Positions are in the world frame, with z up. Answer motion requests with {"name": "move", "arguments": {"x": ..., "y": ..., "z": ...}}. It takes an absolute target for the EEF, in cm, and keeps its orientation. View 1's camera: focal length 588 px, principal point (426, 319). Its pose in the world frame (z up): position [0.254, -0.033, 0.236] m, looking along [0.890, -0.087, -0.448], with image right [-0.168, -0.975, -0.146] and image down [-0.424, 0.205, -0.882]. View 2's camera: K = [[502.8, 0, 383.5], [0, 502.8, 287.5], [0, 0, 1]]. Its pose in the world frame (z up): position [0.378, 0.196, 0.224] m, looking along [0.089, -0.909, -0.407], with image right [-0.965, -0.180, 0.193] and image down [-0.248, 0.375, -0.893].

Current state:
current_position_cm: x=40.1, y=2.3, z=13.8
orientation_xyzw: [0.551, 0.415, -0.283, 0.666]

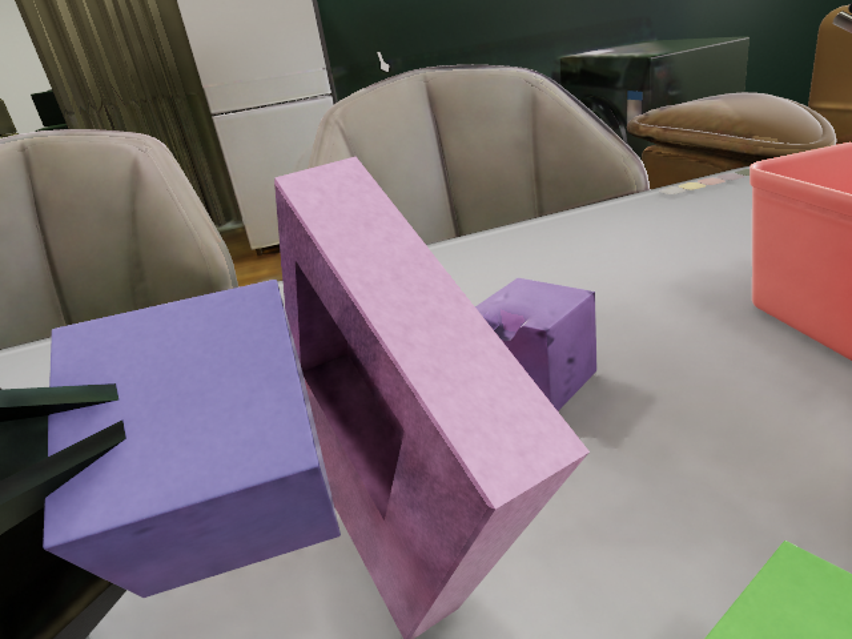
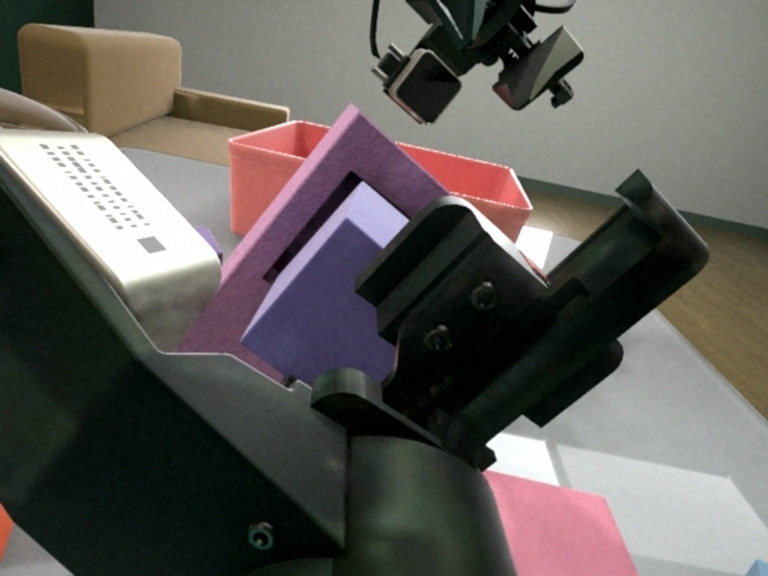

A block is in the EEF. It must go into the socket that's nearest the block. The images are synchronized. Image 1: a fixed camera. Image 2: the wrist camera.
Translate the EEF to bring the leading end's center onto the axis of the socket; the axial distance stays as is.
{"name": "move", "arguments": {"x": 40.3, "y": 2.4, "z": 13.7}}
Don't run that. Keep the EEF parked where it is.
{"name": "move", "arguments": {"x": 40.1, "y": 2.3, "z": 13.8}}
